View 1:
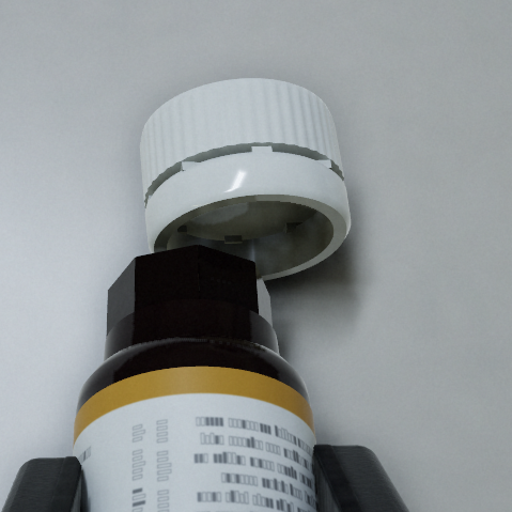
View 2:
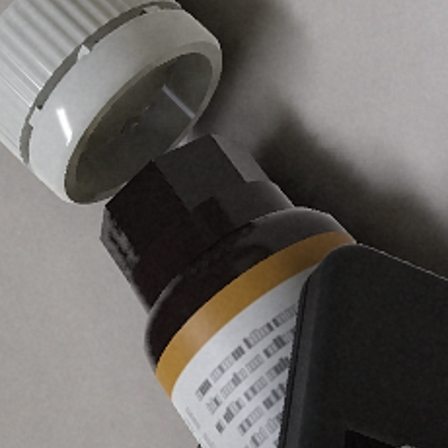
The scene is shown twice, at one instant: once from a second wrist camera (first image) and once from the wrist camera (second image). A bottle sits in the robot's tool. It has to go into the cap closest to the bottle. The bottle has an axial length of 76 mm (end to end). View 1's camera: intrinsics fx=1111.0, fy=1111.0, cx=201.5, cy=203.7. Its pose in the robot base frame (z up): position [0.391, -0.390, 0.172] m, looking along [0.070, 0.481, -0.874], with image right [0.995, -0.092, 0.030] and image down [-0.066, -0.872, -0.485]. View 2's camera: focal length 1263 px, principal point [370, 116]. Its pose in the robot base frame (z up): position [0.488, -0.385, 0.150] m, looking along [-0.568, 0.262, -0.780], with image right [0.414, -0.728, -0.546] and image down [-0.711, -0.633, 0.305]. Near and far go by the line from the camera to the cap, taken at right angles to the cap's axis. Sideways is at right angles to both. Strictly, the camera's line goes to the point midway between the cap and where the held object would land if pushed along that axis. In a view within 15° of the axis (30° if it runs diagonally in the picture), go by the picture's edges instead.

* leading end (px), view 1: [189, 293]
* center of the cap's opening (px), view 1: [250, 242]
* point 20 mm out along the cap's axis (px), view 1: [272, 416]
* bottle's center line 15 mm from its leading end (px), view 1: [193, 414]
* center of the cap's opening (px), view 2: [146, 123]
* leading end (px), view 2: [171, 189]
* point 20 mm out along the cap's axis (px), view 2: [285, 253]
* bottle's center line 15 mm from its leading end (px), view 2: [250, 298]
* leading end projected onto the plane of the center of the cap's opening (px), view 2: [142, 163]
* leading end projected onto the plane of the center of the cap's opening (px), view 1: [185, 257]

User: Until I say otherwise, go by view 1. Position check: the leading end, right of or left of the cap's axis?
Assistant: left

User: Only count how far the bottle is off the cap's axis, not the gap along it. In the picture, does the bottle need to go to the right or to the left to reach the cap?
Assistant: It needs to go to the right.

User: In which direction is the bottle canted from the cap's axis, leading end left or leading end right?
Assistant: right

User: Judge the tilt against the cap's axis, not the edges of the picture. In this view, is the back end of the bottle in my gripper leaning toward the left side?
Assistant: Yes

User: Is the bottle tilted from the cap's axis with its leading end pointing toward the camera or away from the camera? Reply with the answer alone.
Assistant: away

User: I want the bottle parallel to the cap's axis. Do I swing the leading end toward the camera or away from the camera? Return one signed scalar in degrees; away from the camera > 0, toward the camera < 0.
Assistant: -10

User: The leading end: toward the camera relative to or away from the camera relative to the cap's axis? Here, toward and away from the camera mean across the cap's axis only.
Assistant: away

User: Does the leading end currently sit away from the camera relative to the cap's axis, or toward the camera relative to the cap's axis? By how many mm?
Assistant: 2 mm away
